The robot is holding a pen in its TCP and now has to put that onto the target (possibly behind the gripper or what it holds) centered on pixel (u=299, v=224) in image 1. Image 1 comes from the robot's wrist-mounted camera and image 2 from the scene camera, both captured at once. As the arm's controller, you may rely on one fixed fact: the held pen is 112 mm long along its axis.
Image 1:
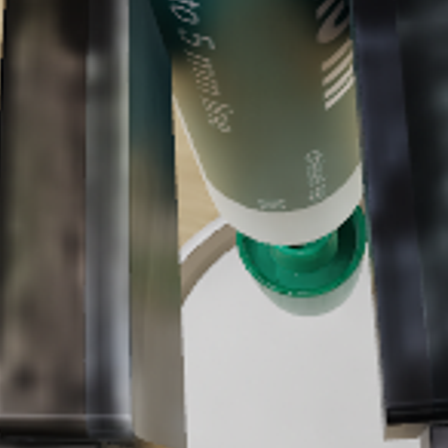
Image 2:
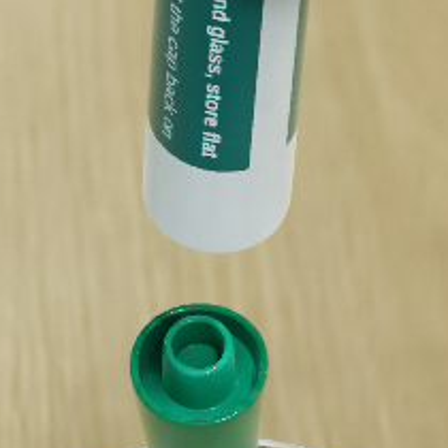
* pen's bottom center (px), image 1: (286, 169)
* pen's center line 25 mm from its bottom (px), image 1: (274, 107)
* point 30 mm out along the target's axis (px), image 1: (287, 159)
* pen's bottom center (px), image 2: (216, 193)
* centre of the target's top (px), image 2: (198, 344)
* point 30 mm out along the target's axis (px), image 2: (193, 227)
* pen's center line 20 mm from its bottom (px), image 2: (224, 98)
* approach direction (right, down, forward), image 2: [0.03, 0.56, 0.82]
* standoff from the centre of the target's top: 36 mm
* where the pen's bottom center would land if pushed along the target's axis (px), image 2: (220, 336)
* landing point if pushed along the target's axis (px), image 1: (301, 246)
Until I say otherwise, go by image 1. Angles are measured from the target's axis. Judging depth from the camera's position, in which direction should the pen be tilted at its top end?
Away from the camera's position
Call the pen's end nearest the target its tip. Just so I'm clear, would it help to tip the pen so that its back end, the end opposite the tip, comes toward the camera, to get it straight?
No
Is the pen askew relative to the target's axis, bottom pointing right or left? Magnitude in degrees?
0.0 degrees
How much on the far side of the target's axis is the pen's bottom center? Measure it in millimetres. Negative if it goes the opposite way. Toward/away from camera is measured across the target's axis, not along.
-3
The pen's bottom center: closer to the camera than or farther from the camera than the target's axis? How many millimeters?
3 mm closer
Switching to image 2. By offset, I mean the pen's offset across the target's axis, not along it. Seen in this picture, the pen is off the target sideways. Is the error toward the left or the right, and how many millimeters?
Toward the right, 3 mm
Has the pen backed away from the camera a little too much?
Yes
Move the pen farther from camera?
No
